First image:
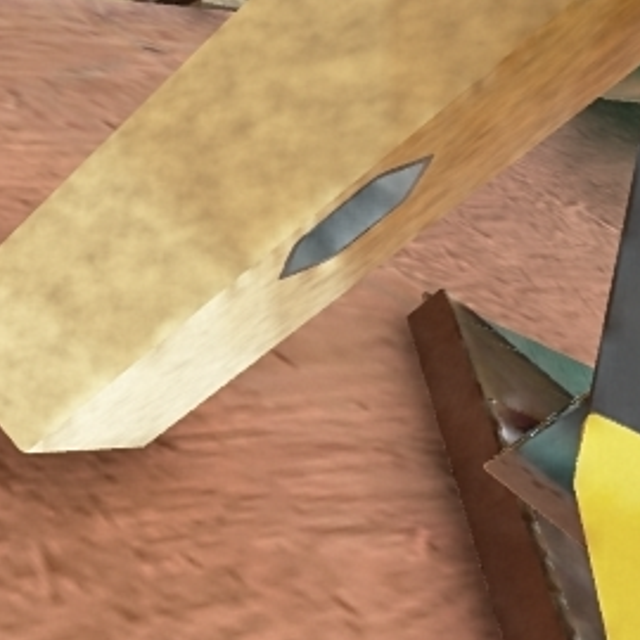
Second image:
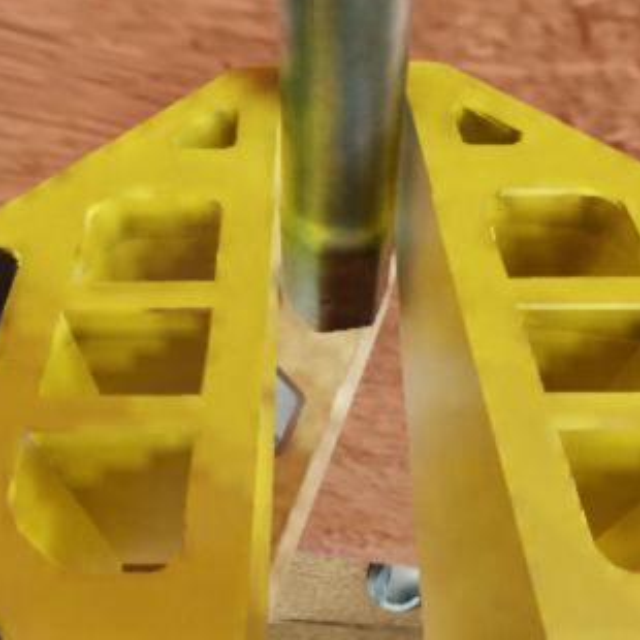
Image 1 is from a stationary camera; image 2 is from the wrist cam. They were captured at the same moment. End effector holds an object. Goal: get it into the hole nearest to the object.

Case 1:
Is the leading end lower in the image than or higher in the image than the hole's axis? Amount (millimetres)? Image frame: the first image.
3.0 mm lower
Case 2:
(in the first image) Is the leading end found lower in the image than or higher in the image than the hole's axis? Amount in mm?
3.0 mm lower
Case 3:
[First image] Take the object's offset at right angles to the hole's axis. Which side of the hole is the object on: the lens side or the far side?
the lens side
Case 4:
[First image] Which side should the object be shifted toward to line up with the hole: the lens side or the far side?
the far side
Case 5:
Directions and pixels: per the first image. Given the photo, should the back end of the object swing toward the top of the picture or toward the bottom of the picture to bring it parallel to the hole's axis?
Down
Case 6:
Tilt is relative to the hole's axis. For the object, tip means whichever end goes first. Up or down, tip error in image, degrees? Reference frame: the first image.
Down 3°
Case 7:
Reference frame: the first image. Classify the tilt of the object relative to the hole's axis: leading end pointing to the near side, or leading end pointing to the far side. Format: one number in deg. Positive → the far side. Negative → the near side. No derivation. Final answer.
-4
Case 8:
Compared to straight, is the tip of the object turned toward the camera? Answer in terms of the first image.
Yes
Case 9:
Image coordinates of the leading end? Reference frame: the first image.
(545, 421)
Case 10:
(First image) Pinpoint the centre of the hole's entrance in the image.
(352, 220)
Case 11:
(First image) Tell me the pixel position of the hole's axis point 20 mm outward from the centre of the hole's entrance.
(524, 356)
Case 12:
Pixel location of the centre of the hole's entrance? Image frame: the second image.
(234, 403)
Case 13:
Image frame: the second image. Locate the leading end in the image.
(335, 291)
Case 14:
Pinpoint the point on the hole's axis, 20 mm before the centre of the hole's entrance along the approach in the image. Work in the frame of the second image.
(240, 312)
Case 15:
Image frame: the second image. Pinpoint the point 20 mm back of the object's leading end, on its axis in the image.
(339, 173)
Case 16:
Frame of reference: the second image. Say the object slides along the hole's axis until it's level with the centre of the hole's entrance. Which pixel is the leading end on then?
(315, 414)
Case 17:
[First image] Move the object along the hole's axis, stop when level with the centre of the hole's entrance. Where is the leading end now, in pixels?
(307, 225)
